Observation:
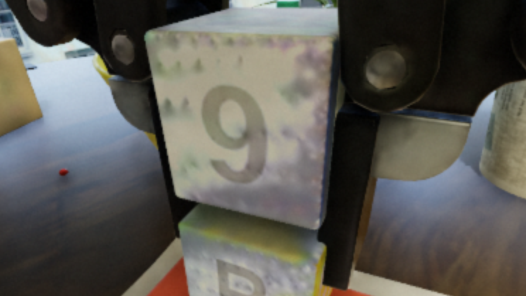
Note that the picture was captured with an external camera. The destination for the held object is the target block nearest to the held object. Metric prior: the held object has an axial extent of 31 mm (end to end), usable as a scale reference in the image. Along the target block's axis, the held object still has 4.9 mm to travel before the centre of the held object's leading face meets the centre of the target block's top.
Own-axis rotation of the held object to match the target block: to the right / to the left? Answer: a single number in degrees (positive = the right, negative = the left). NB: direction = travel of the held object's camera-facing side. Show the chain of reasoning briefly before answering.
Across its leading end, its midline runs from [211, 165] to [339, 190]
Matched to the target block, that would run from [211, 165] to [339, 190]
So it's rolled about 0°
=> 0
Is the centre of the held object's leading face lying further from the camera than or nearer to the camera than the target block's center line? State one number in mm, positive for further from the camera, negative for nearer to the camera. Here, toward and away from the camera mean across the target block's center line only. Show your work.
Leading end at [271, 176], target block at [271, 201]
Gap along the axis ≈ 4.9 mm
Pushed straight on, it lands at [271, 195]
Its miss has a component of 5.8 px further from the camera
Scale that way ≈ 2.55 px/mm
Offset = 5.8 / 2.55 = 2.3 mm
=> 2.3
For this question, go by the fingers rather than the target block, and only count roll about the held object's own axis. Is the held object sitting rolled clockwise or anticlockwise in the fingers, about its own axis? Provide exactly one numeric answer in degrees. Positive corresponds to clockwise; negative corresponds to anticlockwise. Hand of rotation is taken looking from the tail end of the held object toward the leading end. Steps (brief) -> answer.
Across its leading end, its midline runs from [211, 165] to [339, 190]
Square in the fingers, that would run from [212, 164] to [339, 190]
So it's rolled about 0°
=> 0
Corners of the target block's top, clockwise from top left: [174, 223], [240, 159], [354, 182], [317, 265]
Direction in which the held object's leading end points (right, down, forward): [0.04, 0.83, 0.56]
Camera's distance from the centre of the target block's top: 7.8 cm
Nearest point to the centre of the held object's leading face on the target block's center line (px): [271, 182]
